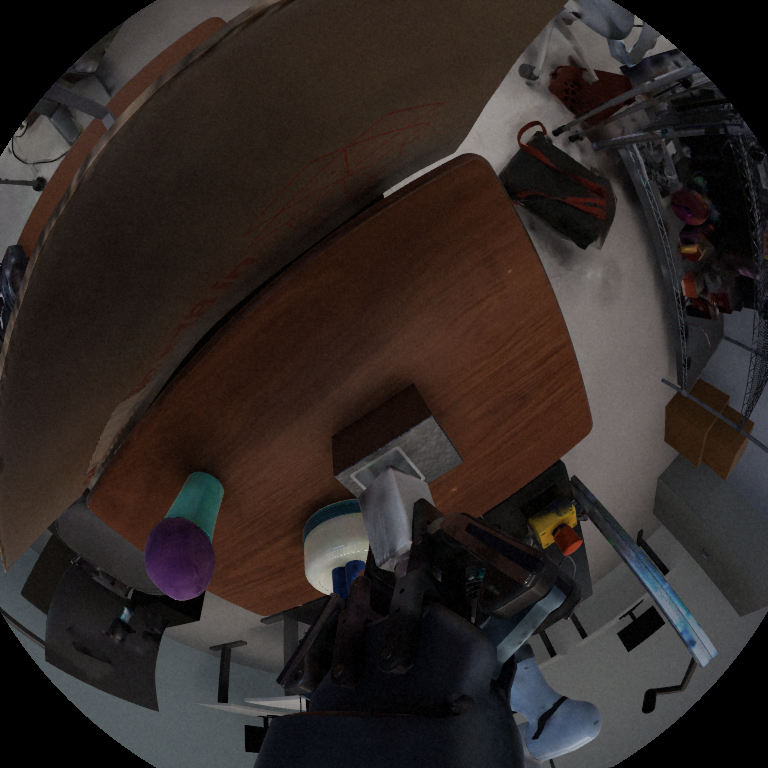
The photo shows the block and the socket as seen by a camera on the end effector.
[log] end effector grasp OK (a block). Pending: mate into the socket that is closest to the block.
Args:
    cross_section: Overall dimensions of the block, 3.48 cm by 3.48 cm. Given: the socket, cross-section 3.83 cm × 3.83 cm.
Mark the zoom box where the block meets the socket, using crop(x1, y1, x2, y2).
crop(310, 370, 520, 580)
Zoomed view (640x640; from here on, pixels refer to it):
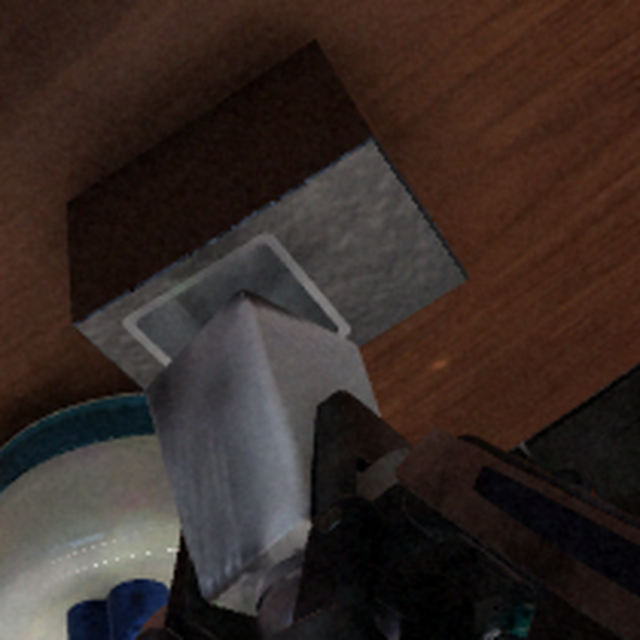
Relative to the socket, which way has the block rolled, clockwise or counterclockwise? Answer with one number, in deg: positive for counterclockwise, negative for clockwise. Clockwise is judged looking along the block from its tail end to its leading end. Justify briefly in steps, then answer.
Across its leading end, its midline runs from (204, 415) to (302, 314)
Matched to the socket, that would run from (186, 404) to (318, 327)
So it's rolled about 19° counterclockwise
Final answer: 19
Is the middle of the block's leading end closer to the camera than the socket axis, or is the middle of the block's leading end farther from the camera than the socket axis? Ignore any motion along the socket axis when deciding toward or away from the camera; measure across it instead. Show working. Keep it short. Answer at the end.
Leading end at (251, 367), socket at (240, 328)
Gap along the axis ≈ 25.7 mm
Pushed straight in, it lands at (231, 293)
Its miss has a component of 35.2 px closer to the camera
Scale that way ≈ 3.01 px/mm
Offset = 35.2 / 3.01 = 11.7 mm
Final answer: closer
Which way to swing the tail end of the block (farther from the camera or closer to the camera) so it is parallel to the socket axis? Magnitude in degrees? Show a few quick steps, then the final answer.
If it were straight, the block would be seen about 46° from end-on
It's seen about 45° from end-on
Its tail end leans 46 - 45 = 1° closer to the camera, so its leading end points farther from the camera
Final answer: farther, 1°
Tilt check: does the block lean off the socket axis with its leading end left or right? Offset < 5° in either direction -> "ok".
ok
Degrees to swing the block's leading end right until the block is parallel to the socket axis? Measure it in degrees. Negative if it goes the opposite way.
0
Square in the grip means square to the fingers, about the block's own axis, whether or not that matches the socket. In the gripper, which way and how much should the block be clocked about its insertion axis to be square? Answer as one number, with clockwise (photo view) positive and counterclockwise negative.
6°
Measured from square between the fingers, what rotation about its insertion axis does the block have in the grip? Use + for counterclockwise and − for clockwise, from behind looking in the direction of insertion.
6°
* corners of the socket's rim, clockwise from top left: (131, 322), (265, 240), (341, 331), (218, 403)
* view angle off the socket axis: 43°
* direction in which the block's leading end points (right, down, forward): [-0.17, -0.40, 0.90]
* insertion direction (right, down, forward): [-0.17, -0.41, 0.90]
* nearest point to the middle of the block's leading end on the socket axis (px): (260, 401)
